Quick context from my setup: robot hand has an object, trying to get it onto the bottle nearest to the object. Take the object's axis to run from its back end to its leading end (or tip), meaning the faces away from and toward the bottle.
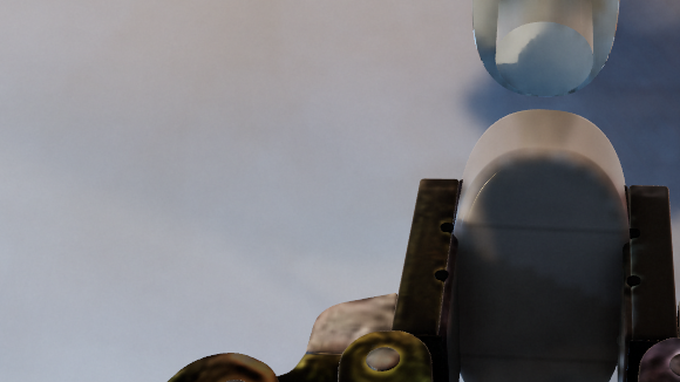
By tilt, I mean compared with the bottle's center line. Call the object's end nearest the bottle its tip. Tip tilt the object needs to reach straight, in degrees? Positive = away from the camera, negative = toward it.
-27°
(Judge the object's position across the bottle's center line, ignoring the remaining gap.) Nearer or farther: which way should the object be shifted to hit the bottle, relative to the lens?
Nearer
